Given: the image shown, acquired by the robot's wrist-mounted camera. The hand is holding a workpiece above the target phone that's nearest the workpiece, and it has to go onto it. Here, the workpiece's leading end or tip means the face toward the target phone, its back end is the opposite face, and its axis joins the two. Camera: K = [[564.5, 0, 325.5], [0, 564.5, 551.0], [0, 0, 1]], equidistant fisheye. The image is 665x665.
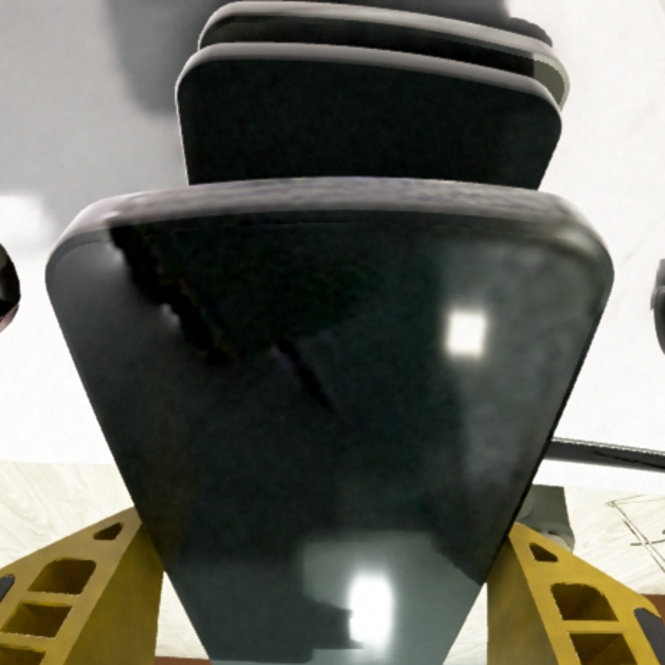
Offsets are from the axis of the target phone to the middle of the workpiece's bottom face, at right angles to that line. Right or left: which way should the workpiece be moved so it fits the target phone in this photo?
right

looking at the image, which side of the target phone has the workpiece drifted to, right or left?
left

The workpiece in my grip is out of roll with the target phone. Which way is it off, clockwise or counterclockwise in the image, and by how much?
Counterclockwise, by 4°.

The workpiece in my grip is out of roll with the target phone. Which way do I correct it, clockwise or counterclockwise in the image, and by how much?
Clockwise, by 4°.

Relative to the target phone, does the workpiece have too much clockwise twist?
No.

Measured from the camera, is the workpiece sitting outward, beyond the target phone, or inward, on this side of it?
Inward

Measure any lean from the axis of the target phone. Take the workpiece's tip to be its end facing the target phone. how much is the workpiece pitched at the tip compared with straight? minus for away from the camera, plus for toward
-14°

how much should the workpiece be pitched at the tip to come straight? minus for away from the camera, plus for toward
+14°
